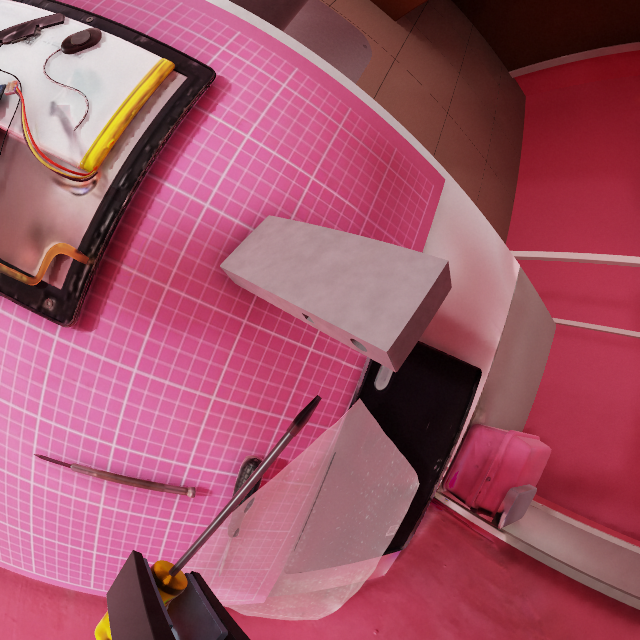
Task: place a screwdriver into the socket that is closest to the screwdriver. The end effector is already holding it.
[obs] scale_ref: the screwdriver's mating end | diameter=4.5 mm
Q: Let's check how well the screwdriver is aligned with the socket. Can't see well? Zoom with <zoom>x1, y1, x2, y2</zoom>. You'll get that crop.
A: <zoom>220, 310, 410, 500</zoom>
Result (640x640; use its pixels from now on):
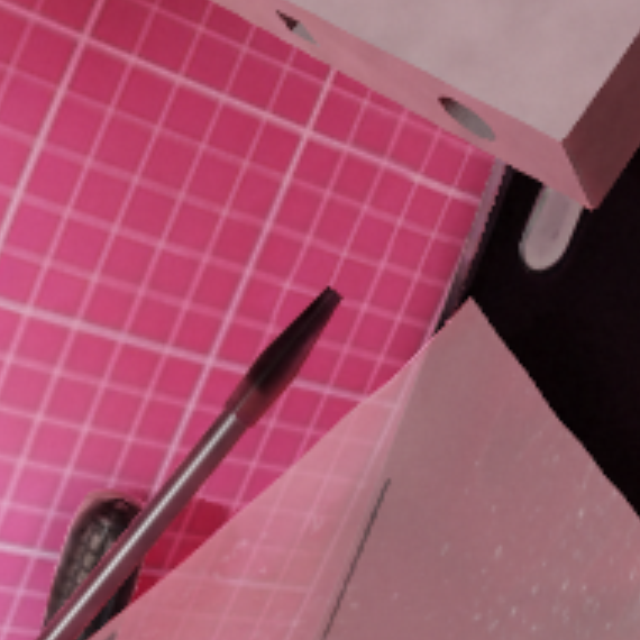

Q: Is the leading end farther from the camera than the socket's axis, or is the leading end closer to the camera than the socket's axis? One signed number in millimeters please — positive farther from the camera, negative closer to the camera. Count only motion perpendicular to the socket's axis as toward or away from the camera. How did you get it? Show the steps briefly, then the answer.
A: Leading end at (335, 291), socket at (467, 118)
Gap along the axis ≈ 22.7 mm
Pushed straight in, it lands at (464, 124)
Its miss has a component of 6.4 px farther from the camera
Scale that way ≈ 2.33 px/mm
Offset = 6.4 / 2.33 = 2.7 mm
So: 2.7

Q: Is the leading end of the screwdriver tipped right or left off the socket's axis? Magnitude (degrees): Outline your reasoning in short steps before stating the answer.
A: Leading end at (335, 291)
30 mm back along its center line: (161, 513)
If it were straight, that would be at (158, 511)
The difference has a component of 3.3 px right
At about 9.6 px/mm, that's 3.3 / 9.6 = 0.3 mm
Its tail end leans asin(0.3 / 30) = 1° that way, so its leading end points left
So: Left, 1 degree
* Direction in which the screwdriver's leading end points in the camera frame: [0.60, -0.76, 0.23]
